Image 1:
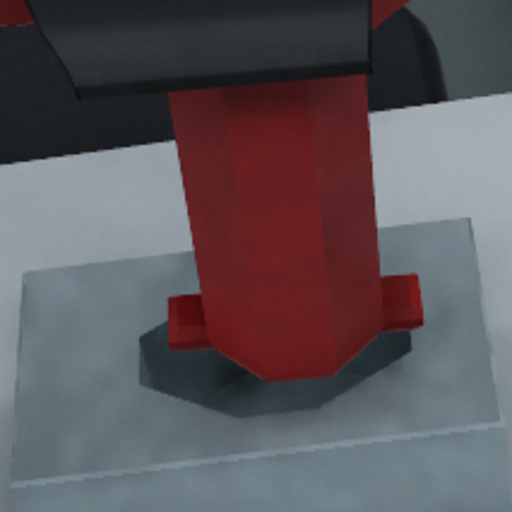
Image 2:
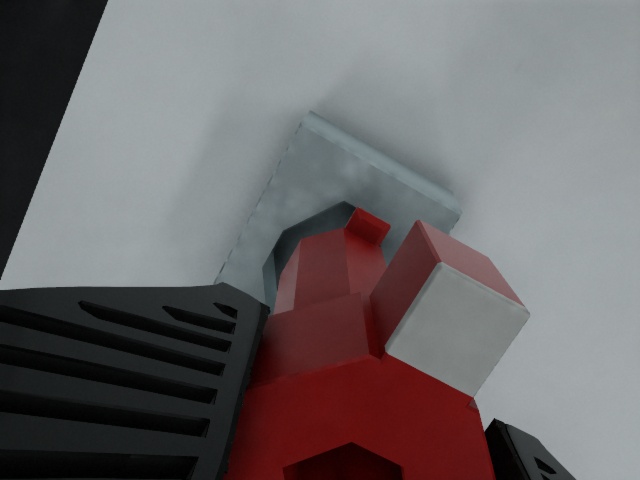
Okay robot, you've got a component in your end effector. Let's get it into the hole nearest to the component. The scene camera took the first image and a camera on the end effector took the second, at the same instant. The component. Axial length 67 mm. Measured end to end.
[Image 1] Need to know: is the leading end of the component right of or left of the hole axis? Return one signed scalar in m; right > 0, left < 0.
0.0030
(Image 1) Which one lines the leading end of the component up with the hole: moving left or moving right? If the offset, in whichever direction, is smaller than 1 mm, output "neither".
Left
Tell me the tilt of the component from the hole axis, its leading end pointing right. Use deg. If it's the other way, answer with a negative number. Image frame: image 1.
-2
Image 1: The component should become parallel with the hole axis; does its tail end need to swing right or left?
Left
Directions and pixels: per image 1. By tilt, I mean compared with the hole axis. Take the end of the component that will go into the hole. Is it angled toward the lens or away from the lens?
Away from the lens
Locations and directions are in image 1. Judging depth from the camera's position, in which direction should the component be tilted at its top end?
Away from the camera's position
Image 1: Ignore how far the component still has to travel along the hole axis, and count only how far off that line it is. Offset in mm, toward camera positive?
2.1 mm
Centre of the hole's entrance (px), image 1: (274, 343)
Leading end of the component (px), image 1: (296, 324)
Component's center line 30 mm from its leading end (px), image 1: (273, 128)
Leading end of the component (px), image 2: (336, 275)
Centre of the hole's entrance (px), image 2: (321, 276)
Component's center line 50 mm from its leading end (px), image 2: (343, 410)
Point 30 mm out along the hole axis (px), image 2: (308, 340)
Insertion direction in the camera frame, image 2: [0.08, -0.29, 0.95]
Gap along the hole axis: 0.0043 m
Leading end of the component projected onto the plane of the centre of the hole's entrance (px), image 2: (337, 268)
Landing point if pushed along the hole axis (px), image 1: (301, 351)
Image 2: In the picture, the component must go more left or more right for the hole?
More left
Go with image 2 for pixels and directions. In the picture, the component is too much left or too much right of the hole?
Too much right
